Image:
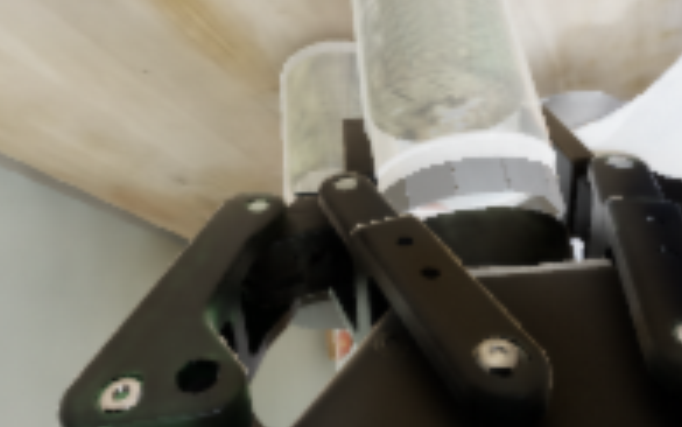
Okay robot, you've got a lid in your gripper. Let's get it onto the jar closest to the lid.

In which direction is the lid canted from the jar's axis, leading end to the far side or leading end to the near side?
Far side
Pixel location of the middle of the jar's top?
(471, 228)
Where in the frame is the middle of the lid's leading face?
(466, 251)
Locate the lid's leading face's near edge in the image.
(456, 209)
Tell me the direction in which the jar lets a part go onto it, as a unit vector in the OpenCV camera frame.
[-0.09, -0.84, 0.54]
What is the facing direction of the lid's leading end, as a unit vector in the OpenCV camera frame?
[-0.07, -0.80, 0.59]
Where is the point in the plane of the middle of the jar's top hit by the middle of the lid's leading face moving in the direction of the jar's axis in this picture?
(463, 239)
